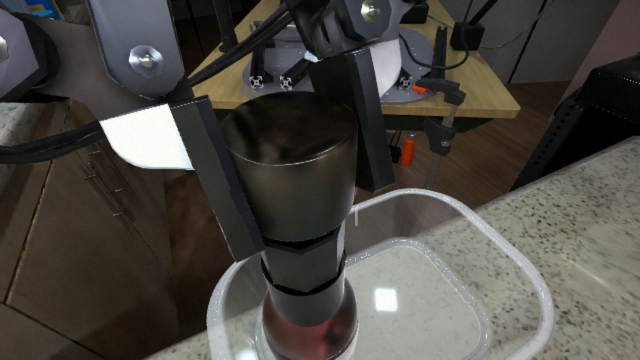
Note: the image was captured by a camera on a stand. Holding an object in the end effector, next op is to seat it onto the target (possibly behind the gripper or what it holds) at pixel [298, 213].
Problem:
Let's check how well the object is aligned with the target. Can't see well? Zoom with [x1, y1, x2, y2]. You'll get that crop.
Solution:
[160, 60, 420, 320]
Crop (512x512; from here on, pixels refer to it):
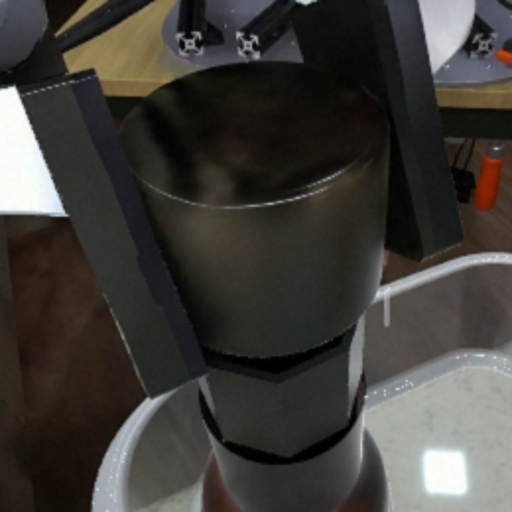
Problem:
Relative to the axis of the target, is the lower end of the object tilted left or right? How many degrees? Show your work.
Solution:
Lower end at [270, 265]
20 mm back along its center line: [255, 155]
If it were straight, that would be at [258, 157]
The difference has a component of 2.6 px left
At about 7.84 px/mm, that's 2.6 / 7.84 = 0.3 mm
Its back end leans asin(0.3 / 20) = 1° that way, so its lower end points right
Final answer: 1° right
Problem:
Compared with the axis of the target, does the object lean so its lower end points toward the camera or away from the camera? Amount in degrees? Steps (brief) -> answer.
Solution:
Lower end at [270, 265]
20 mm back along its center line: [255, 155]
If it were straight, that would be at [258, 157]
The difference has a component of 2.3 px away from the camera
At about 4.53 px/mm, that's 2.3 / 4.53 = 0.5 mm
Its back end leans asin(0.5 / 20) = 1° that way, so its lower end points toward the camera
Final answer: 1° toward
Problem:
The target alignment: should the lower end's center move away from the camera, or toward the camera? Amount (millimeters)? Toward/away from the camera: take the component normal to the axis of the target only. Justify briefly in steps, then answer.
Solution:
Lower end at [270, 265], target at [272, 301]
Gap along the axis ≈ 4.5 mm
Pushed straight on, it lands at [272, 285]
Its miss has a component of 16.2 px away from the camera
Scale that way ≈ 4.86 px/mm
Offset = 16.2 / 4.86 = 3.3 mm
Final answer: 3.3 mm toward
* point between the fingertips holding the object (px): [291, 298]
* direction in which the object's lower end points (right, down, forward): [0.04, 0.74, 0.67]
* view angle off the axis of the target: 40°
